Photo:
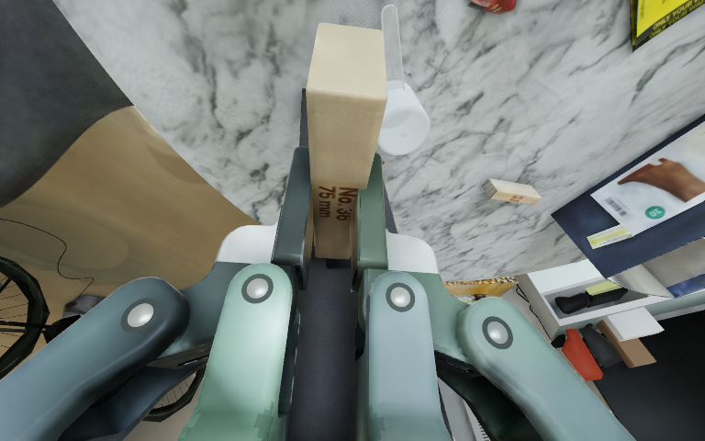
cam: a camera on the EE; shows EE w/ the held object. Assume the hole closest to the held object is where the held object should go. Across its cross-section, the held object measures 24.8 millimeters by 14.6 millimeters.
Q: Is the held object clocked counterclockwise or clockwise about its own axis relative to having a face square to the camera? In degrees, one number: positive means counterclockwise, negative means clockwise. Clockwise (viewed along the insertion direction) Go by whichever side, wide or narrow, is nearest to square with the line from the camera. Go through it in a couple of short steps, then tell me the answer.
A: Across its leading end, its midline runs from (317, 232) to (350, 234)
Square to the camera, that would run from (317, 231) to (350, 234)
So it's rolled about 1° counterclockwise
Answer: 1

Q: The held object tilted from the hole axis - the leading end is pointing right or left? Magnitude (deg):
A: Left, 1°

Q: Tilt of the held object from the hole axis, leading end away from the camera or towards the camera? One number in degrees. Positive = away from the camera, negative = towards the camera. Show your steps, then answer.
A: If it were straight, the held object would be seen about 38° from end-on
It's seen about 28° from end-on
Its rear end leans 38 - 28 = 10° towards the camera, so its leading end points away from the camera
Answer: 10

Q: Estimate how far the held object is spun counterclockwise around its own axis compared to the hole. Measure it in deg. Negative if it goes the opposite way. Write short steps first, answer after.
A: Across its leading end, its midline runs from (317, 232) to (350, 234)
Matched to the hole, that would run from (317, 233) to (350, 232)
So it's rolled about 6° clockwise
Answer: -6

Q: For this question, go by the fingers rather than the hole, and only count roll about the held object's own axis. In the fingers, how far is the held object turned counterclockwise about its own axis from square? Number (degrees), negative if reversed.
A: 0
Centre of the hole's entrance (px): (344, 241)
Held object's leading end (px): (334, 233)
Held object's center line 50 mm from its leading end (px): (341, 148)
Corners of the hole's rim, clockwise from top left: (324, 218), (360, 217), (368, 267), (326, 269)
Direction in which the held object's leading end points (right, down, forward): [-0.10, 0.51, 0.85]
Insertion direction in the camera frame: [-0.10, 0.65, 0.75]
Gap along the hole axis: 6.1 mm
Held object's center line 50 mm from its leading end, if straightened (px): (341, 129)
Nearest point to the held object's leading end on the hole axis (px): (345, 233)
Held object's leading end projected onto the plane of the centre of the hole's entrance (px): (333, 241)
